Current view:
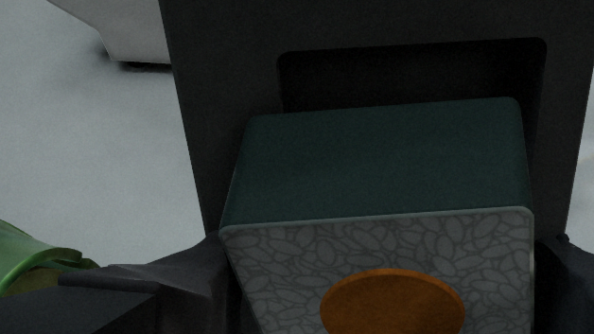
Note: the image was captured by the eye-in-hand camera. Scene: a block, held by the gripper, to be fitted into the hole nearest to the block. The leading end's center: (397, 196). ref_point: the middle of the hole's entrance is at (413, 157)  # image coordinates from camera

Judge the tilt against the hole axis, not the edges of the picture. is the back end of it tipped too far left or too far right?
left

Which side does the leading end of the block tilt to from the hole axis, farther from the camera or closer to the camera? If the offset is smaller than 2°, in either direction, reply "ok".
Closer

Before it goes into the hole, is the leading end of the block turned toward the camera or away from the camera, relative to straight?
toward

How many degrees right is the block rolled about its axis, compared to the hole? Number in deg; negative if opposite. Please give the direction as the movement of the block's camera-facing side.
-8

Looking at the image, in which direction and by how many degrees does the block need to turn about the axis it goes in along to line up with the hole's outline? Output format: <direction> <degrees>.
clockwise 8

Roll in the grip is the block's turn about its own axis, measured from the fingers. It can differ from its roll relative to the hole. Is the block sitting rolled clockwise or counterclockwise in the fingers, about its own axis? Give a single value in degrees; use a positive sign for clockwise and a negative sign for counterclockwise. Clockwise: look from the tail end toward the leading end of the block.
-12

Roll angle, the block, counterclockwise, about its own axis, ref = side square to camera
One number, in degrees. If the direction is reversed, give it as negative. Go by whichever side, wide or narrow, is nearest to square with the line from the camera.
+9

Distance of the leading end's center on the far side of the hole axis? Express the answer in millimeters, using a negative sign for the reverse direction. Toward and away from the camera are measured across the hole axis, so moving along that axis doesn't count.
+2
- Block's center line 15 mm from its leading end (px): (394, 275)
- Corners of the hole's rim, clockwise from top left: (274, 52), (548, 35), (522, 239), (297, 262)
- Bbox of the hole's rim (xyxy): [274, 35, 548, 262]
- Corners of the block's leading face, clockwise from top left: (245, 110), (519, 88), (522, 266), (302, 280)
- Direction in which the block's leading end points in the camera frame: [0.01, -0.71, 0.71]
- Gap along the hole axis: 6 mm
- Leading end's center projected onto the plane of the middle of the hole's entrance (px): (392, 173)
